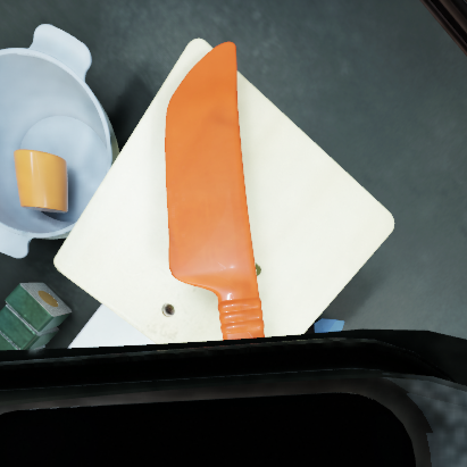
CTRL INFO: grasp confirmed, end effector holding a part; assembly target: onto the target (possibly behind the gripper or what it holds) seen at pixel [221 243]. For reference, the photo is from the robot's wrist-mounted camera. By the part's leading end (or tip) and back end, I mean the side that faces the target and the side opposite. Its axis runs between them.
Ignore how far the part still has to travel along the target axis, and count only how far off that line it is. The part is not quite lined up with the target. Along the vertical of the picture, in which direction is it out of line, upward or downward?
Downward

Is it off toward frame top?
No

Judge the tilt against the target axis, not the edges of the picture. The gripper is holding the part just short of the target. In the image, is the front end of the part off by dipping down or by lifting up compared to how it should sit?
down

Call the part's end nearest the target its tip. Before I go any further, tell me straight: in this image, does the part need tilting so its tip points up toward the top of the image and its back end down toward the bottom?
Yes

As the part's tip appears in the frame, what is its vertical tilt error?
Tip tilted down

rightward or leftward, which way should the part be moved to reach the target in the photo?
leftward

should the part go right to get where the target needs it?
no
